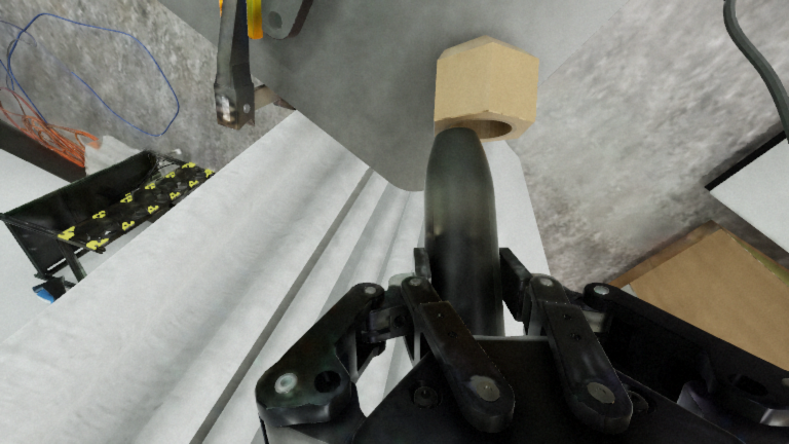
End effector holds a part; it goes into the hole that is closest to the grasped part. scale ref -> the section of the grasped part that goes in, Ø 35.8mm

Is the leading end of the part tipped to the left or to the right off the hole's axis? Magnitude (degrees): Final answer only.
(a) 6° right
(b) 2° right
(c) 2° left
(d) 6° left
d
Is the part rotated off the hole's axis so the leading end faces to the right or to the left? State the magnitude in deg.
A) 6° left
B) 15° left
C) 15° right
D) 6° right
A
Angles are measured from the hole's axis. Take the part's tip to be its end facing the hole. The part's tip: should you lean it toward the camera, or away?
toward
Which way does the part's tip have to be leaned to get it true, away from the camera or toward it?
Toward
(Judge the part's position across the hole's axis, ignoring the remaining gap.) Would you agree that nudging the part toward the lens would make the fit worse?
Yes
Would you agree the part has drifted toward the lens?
Yes
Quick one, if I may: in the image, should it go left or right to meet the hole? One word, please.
right
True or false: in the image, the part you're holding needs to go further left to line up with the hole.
False
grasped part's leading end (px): [455, 136]
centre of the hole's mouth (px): [479, 130]
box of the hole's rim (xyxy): [448, 119, 512, 139]
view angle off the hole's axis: 73°
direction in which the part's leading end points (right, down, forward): [0.00, -0.98, 0.21]
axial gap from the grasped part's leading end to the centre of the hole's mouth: 0.52 cm
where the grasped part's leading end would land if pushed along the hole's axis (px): [456, 127]
